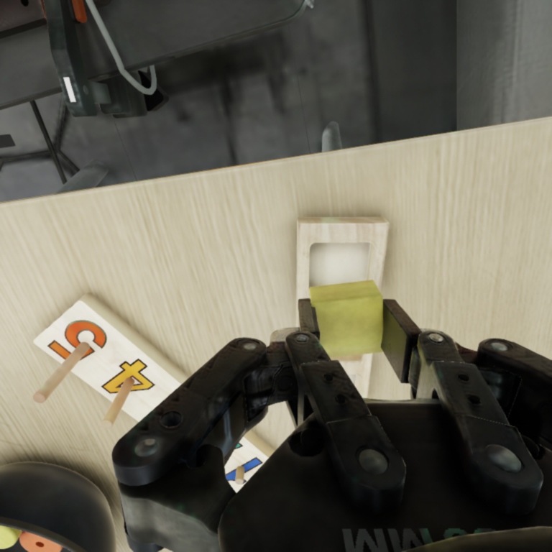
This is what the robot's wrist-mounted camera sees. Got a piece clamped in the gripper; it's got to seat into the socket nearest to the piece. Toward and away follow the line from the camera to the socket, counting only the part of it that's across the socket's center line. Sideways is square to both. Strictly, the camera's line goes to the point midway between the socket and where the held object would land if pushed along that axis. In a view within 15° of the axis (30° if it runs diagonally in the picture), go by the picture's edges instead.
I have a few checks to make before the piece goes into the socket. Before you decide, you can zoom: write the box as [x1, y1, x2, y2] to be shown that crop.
[240, 220, 400, 380]
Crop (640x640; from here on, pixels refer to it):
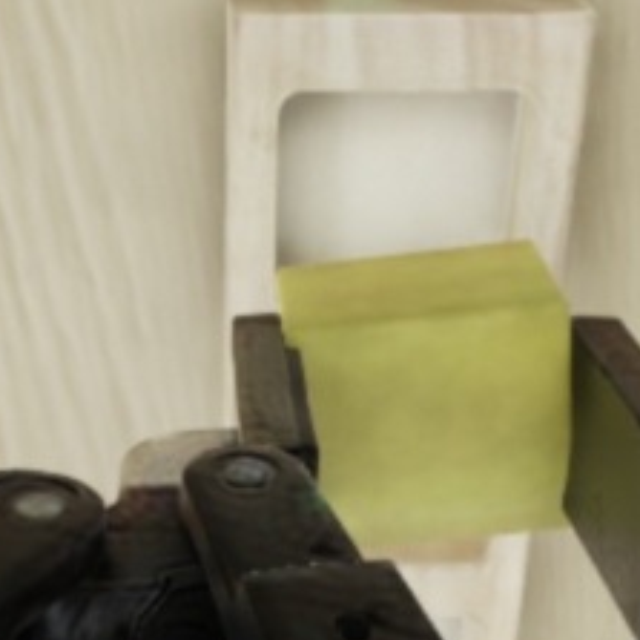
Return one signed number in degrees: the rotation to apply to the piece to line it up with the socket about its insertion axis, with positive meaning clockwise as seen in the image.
7.9
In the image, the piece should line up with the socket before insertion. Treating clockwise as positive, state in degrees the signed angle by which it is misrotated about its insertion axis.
-7.9°
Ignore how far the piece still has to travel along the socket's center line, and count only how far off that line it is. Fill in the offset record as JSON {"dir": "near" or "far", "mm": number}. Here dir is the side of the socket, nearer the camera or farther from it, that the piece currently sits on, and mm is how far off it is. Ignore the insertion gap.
{"dir": "near", "mm": 4}
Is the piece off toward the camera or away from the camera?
toward the camera
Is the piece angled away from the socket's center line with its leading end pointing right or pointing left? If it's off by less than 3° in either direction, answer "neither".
neither
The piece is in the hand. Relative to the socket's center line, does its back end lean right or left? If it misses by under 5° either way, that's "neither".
neither
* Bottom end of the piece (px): (410, 359)
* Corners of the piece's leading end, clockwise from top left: (273, 265), (534, 234), (540, 447), (297, 474)
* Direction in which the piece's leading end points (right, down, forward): [0.02, -0.42, 0.91]
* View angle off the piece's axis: 31.9°
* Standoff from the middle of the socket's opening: 49 mm
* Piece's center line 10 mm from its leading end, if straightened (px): (425, 402)
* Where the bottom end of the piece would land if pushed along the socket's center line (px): (354, 200)
